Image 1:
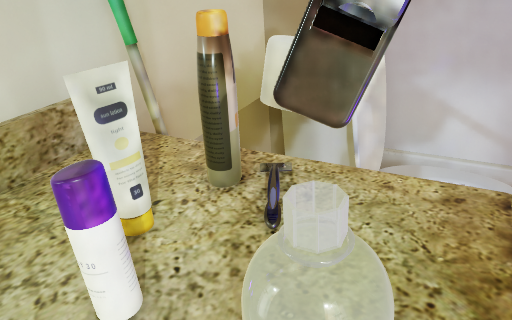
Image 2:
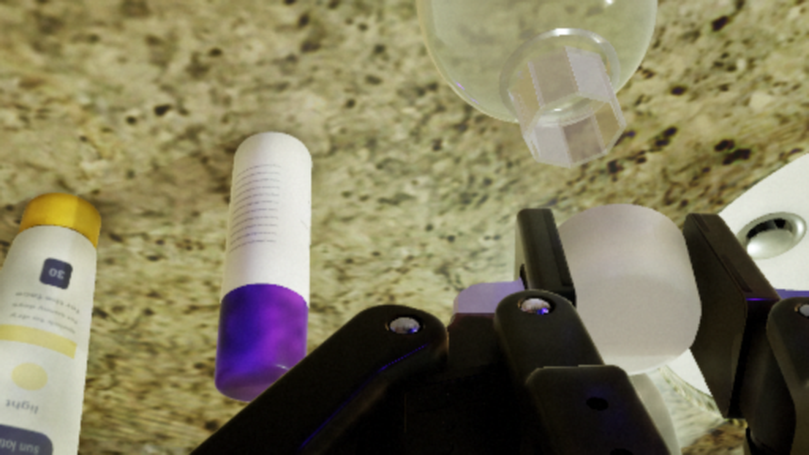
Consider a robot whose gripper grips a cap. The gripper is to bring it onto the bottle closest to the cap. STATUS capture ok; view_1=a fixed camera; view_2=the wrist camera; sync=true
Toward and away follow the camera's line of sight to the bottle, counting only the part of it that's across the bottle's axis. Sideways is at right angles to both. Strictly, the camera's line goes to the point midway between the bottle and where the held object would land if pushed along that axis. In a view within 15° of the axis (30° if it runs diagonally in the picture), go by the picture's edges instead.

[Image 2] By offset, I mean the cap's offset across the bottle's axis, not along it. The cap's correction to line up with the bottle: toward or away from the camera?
Toward
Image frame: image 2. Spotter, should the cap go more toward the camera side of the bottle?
Yes
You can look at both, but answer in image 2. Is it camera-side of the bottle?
No.
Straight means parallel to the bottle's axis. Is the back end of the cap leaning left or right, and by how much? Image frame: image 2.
Left, 4.8°
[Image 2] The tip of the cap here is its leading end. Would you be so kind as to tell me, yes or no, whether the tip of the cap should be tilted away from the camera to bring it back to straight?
No
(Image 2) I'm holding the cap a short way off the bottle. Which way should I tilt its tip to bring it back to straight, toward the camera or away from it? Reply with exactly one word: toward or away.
toward
